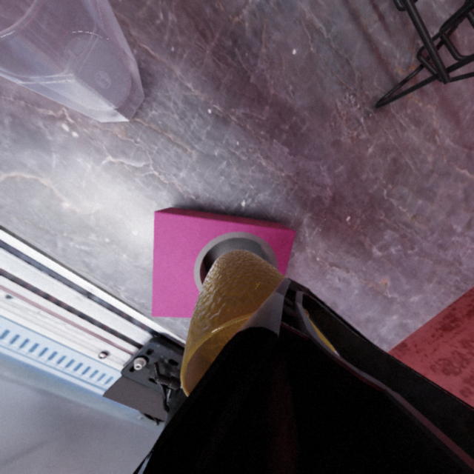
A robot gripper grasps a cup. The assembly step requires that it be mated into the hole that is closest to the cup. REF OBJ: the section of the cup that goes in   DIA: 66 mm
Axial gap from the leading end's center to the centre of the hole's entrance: 3.0 mm
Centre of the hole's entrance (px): [237, 272]
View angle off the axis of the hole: 29°
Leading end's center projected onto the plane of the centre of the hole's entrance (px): [237, 271]
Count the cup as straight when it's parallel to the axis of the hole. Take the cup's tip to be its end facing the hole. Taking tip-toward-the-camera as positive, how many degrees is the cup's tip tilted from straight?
5 degrees
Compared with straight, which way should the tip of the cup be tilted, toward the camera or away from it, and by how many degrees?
Away from the camera, 5°
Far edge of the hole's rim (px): [244, 302]
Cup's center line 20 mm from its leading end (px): [240, 286]
